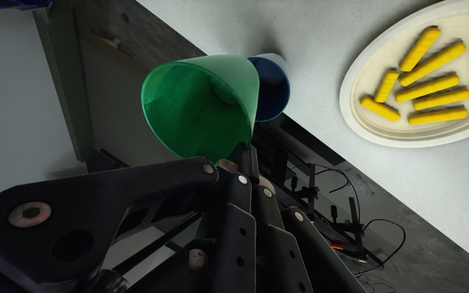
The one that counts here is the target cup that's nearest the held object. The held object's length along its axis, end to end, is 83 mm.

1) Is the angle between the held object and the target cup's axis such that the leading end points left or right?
left

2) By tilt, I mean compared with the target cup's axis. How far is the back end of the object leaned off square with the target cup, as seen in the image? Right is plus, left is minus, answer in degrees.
2°

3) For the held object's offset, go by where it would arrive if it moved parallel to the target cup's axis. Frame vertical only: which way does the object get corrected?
Toward the bottom
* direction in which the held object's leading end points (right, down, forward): [0.32, -0.61, 0.72]
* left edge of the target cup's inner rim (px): [226, 88]
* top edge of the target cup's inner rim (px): [258, 58]
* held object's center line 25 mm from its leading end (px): [225, 91]
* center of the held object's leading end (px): [234, 81]
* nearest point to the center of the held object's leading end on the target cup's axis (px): [247, 105]
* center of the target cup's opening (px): [255, 93]
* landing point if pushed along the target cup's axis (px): [244, 71]
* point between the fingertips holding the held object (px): [239, 154]

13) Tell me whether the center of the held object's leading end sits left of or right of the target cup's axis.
left
